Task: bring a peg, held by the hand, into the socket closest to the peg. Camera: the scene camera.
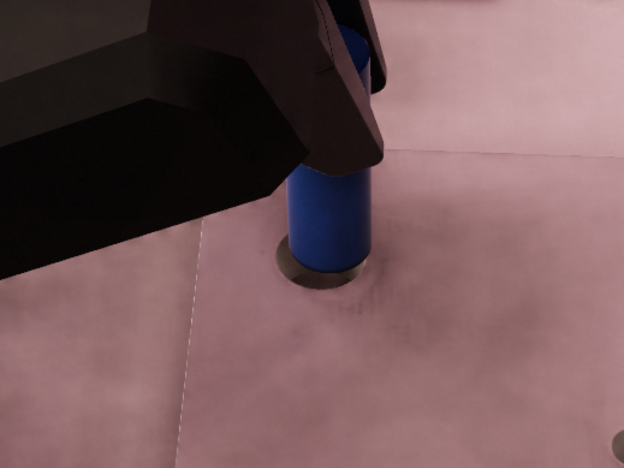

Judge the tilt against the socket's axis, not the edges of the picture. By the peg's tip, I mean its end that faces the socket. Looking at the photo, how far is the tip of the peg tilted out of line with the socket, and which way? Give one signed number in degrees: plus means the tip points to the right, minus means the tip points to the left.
2°

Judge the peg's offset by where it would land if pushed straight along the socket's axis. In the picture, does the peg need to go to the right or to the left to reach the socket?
It needs to go to the left.
